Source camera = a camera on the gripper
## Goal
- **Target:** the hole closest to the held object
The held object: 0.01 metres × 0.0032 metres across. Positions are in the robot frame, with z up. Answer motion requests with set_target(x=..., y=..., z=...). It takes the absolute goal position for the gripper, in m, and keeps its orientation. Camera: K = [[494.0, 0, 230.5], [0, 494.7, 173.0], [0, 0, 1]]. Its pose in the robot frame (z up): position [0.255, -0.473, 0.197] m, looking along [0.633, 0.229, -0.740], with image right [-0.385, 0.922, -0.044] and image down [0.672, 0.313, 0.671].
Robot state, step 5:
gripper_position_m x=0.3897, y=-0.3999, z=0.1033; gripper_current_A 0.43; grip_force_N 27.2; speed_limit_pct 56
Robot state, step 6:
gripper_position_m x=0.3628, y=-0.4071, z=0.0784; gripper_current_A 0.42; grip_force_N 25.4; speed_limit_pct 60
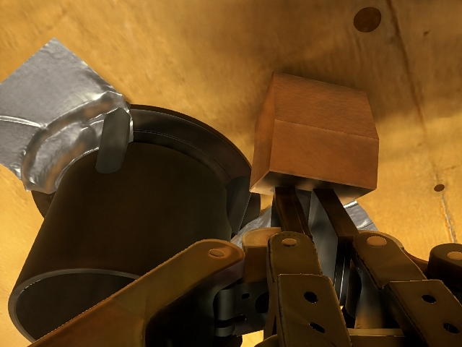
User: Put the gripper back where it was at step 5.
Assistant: set_target(x=0.3897, y=-0.3999, z=0.1033)
